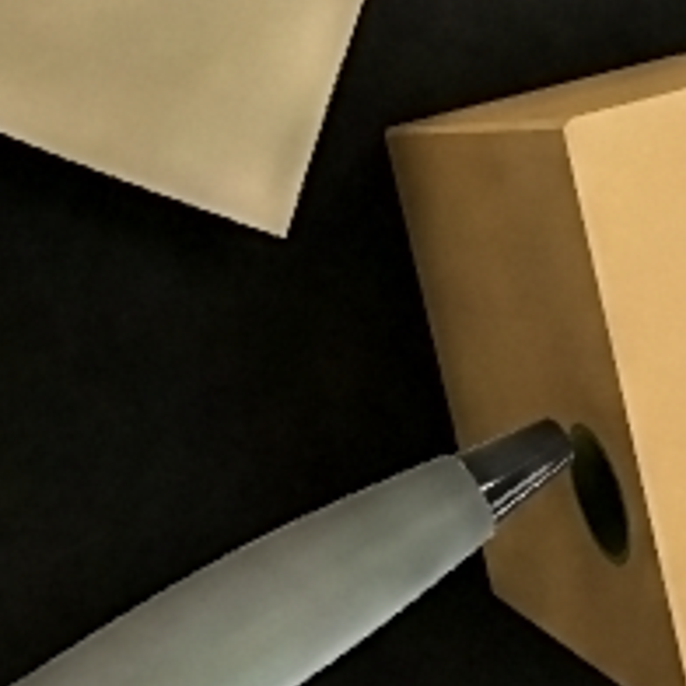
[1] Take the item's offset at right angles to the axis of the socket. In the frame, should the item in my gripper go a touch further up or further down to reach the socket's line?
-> down
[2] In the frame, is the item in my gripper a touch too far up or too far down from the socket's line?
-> up
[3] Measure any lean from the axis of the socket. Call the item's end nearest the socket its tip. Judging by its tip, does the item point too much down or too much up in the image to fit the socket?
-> up
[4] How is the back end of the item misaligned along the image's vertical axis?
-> Tilted down
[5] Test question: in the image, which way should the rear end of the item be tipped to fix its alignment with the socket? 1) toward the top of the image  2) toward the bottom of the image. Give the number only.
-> 1
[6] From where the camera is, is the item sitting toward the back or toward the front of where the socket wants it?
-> front
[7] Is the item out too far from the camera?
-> No
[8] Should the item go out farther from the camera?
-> Yes
